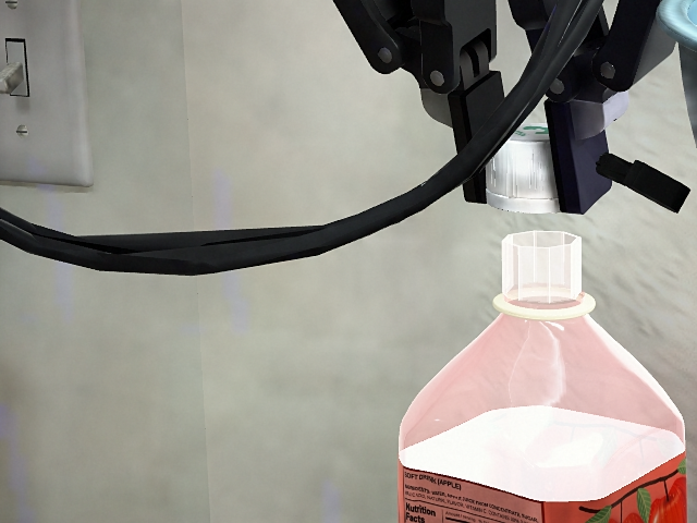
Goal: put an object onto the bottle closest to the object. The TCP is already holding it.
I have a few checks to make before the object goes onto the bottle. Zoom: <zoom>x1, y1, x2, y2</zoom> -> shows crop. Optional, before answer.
<zoom>460, 80, 670, 290</zoom>
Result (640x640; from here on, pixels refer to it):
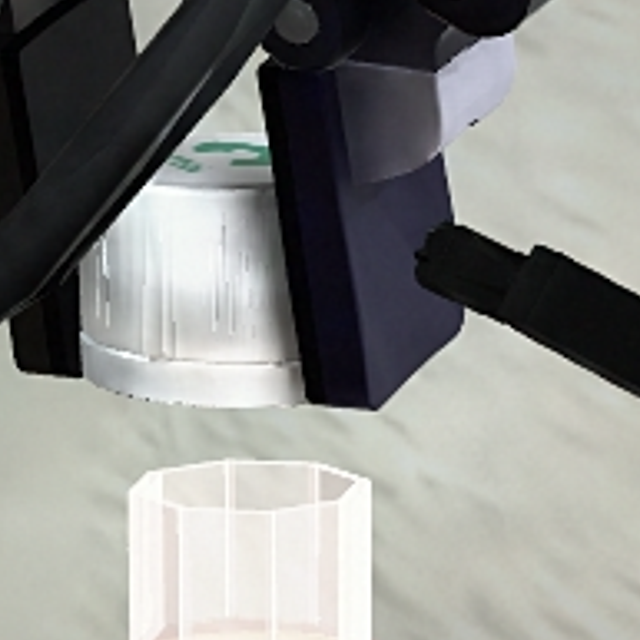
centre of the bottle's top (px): (249, 485)
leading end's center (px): (236, 378)
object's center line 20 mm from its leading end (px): (232, 187)
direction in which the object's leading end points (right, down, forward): [0.04, 0.97, 0.24]
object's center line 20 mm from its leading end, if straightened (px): (234, 187)
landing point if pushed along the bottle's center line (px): (237, 494)
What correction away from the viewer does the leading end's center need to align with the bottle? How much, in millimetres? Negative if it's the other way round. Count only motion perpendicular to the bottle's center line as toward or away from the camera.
+4
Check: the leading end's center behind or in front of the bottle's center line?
in front
